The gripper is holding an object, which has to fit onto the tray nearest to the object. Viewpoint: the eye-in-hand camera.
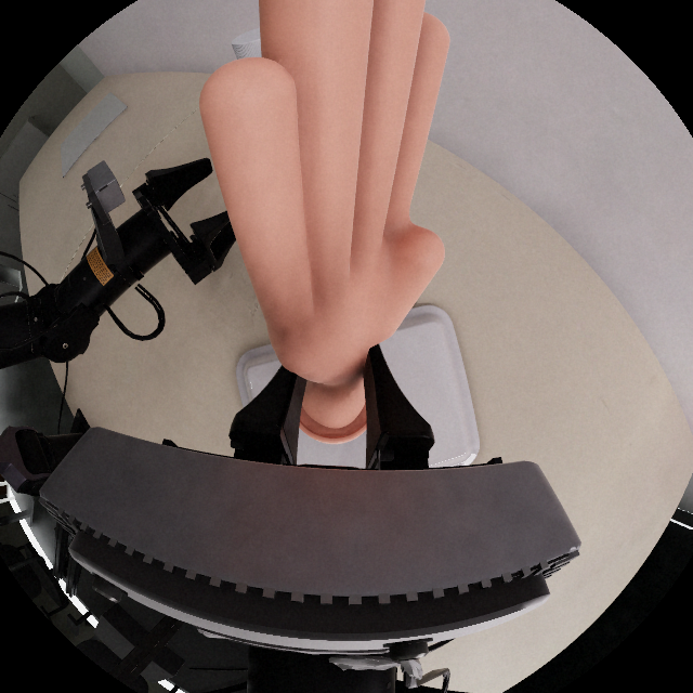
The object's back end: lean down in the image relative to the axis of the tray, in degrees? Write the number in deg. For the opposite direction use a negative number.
-18

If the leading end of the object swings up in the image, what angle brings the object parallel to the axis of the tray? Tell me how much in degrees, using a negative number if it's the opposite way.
18

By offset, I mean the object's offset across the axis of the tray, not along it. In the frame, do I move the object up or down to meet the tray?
down

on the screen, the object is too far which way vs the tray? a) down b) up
b
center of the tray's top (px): (356, 414)
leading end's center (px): (333, 402)
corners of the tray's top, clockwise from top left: (244, 366), (438, 318), (469, 455), (277, 497)
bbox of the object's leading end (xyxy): [292, 363, 375, 444]
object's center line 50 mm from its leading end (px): (332, 387)
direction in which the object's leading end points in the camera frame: [-0.03, 0.41, 0.91]
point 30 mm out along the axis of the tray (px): (355, 419)

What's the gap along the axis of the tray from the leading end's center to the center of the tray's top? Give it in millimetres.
Hard to tell when looking along the axis: roughly 18 to 48 mm. A side view would help.
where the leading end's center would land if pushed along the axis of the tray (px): (338, 399)
